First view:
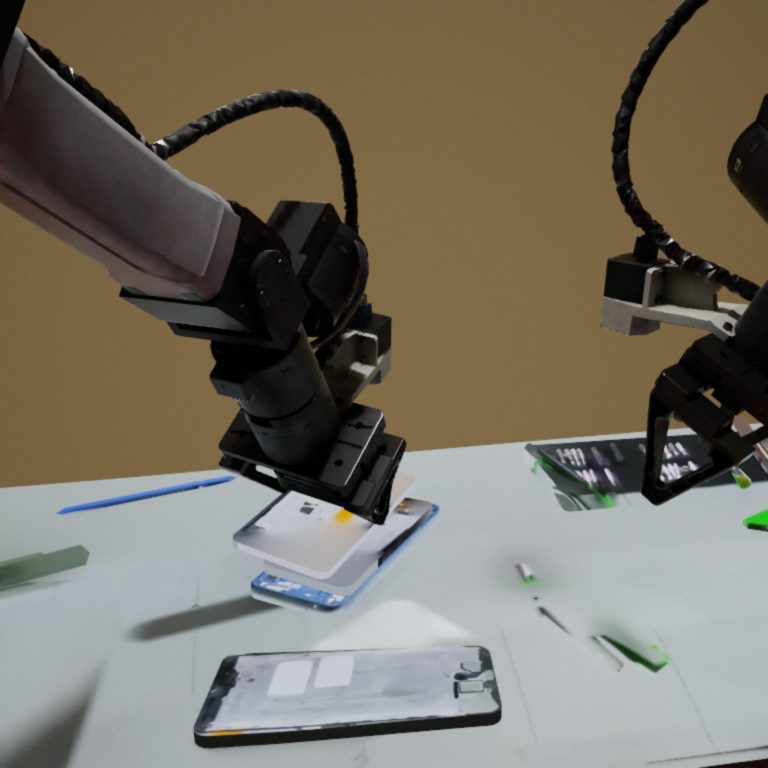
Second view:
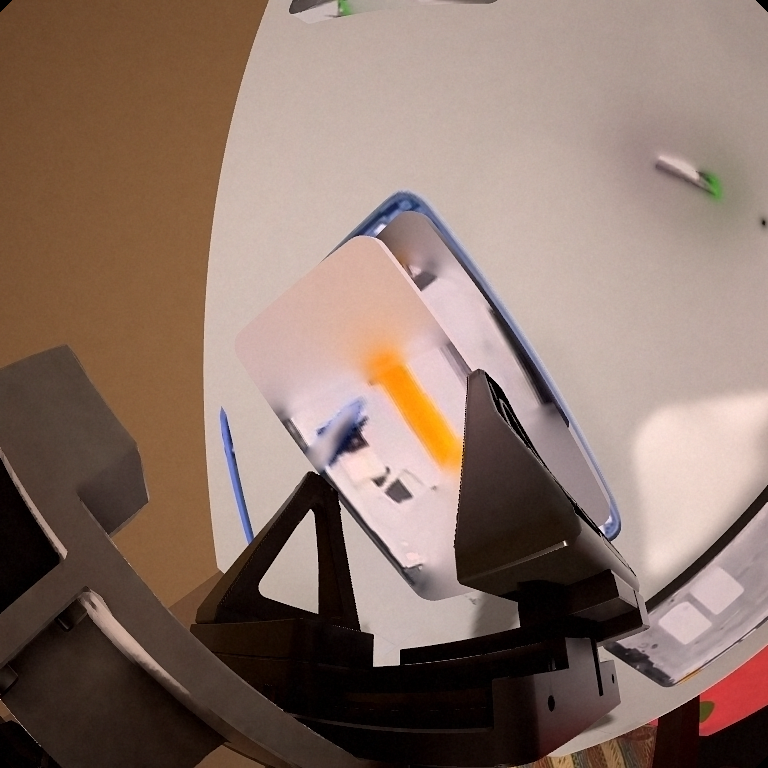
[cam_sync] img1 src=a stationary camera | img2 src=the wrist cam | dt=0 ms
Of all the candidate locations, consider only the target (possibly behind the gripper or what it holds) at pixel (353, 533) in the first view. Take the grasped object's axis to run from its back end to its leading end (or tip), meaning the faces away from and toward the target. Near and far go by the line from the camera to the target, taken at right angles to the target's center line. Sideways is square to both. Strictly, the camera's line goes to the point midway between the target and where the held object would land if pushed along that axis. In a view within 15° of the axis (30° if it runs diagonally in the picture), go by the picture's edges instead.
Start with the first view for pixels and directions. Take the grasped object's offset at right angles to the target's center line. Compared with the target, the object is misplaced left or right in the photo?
Left

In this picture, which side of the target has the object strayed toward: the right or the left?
It has strayed toward the left.

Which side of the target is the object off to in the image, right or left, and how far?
Left, 16 mm

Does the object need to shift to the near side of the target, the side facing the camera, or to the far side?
near

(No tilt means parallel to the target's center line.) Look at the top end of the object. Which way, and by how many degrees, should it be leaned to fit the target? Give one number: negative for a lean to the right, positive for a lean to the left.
+4°

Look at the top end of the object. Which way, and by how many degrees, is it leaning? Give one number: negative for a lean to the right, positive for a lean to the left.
-4°

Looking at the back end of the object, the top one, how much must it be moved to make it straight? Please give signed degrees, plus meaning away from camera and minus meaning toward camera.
+8°

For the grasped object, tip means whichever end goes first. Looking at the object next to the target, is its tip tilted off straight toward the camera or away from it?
Its tip is tilted off away from the camera.
